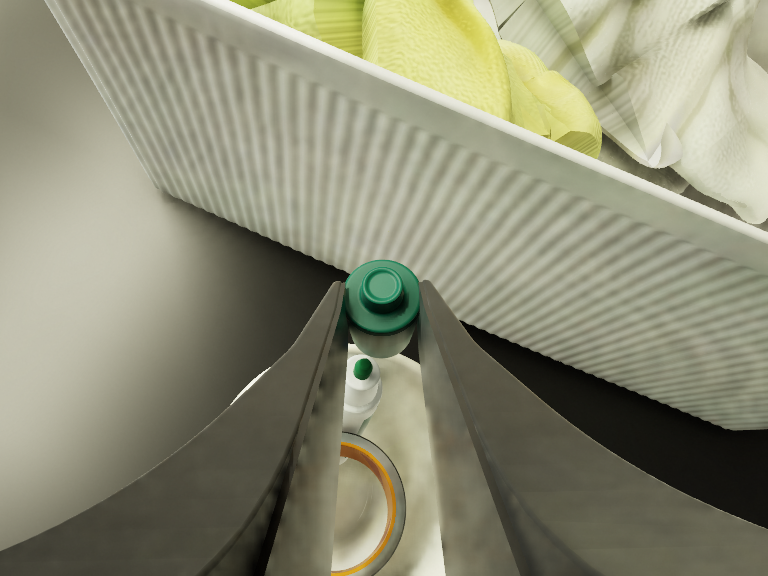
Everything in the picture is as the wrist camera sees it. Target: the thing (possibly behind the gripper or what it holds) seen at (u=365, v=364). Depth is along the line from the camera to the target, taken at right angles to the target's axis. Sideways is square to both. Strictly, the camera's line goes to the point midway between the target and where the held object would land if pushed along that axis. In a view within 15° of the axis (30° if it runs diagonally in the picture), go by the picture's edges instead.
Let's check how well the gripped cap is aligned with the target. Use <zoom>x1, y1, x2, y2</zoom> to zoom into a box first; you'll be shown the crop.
<zoom>340, 270, 450, 380</zoom>
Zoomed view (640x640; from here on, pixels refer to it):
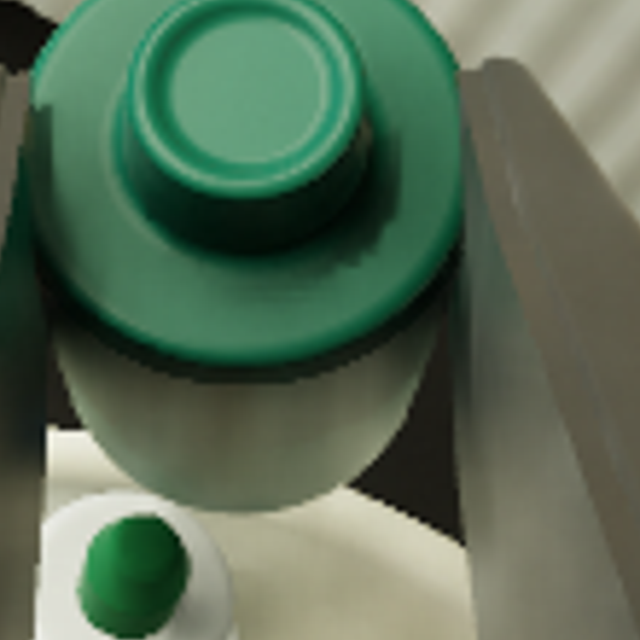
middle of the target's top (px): [146, 547]
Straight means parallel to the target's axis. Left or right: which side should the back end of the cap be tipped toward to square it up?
Right
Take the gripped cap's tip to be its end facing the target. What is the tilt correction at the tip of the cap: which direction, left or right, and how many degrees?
Left, 11°
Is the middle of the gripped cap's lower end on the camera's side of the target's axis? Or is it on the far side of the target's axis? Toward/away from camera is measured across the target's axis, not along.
far side
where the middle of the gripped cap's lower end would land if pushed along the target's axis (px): [217, 388]
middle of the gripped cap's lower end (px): [242, 346]
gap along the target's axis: 7.1 mm
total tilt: 11 deg
